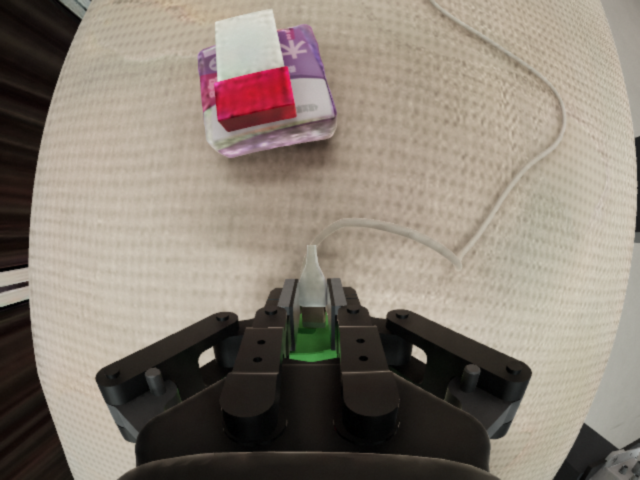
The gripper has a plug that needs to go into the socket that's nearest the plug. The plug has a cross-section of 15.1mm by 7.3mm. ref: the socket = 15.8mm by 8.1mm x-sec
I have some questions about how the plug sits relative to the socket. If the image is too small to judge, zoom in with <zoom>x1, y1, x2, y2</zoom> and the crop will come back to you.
<zoom>230, 210, 370, 350</zoom>
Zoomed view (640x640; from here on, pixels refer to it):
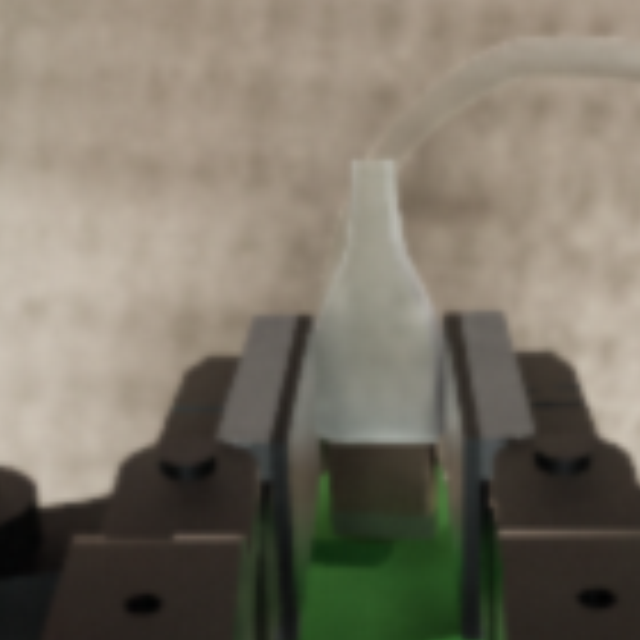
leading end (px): [385, 534]
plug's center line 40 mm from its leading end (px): [374, 196]
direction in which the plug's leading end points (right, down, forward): [0.03, 1.00, 0.03]
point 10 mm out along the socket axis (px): [320, 472]
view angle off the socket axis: 70°
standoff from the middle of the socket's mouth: 2 mm
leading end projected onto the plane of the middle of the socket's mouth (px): [385, 550]
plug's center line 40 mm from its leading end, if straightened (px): [374, 196]

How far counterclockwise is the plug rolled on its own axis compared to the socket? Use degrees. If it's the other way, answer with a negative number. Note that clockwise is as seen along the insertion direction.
-1

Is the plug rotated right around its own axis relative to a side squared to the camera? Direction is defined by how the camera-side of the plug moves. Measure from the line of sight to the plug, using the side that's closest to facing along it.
no

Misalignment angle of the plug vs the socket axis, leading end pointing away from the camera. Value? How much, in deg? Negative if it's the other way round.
-2

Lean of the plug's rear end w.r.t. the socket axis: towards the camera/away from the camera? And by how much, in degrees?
away, 2°

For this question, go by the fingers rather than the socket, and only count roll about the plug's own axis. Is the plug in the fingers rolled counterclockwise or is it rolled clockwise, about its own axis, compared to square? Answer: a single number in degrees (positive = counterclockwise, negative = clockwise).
-14
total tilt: 2°
